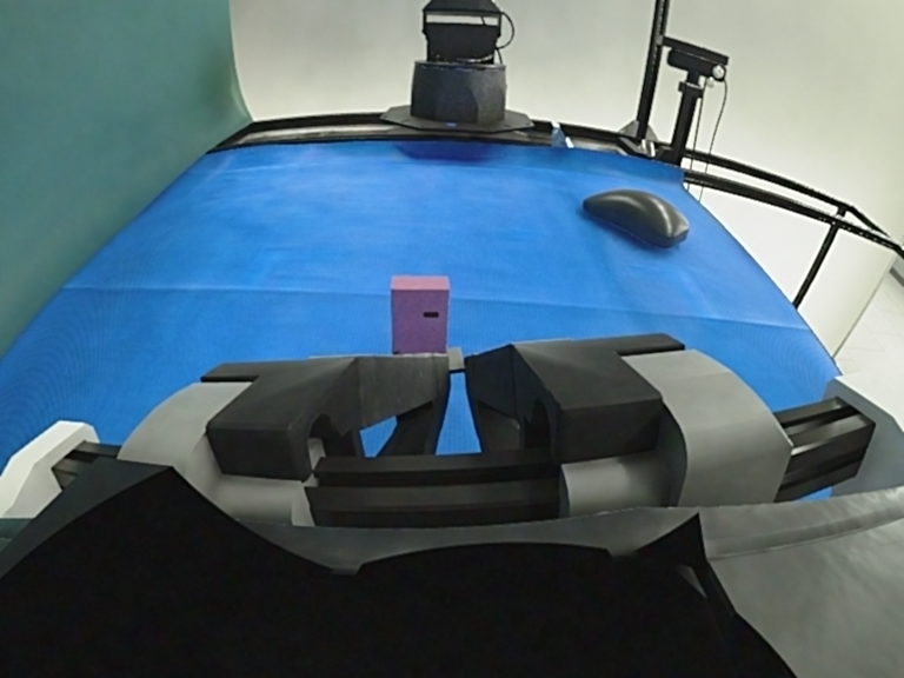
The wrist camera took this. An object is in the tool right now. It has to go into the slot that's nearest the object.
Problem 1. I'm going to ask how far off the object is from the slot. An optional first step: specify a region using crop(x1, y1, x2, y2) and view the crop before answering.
crop(380, 270, 500, 390)
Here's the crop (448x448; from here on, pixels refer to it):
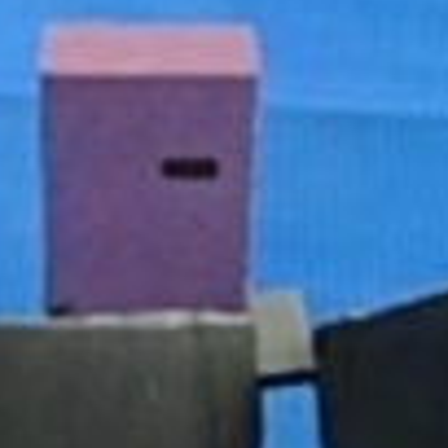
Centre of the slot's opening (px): (190, 168)
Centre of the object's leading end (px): (271, 299)
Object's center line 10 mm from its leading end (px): (283, 359)
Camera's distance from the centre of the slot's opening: 15.5 cm
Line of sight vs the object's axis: 30°
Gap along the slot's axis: 23.8 mm
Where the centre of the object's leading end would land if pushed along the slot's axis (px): (251, 179)
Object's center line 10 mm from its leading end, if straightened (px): (282, 361)
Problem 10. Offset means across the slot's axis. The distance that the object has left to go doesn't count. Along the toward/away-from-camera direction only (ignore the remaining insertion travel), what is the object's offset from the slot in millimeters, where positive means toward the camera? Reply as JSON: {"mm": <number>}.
{"mm": -2.1}
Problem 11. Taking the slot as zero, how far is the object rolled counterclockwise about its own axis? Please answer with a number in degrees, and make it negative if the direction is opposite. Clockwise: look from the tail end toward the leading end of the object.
8
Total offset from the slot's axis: 6.4 mm
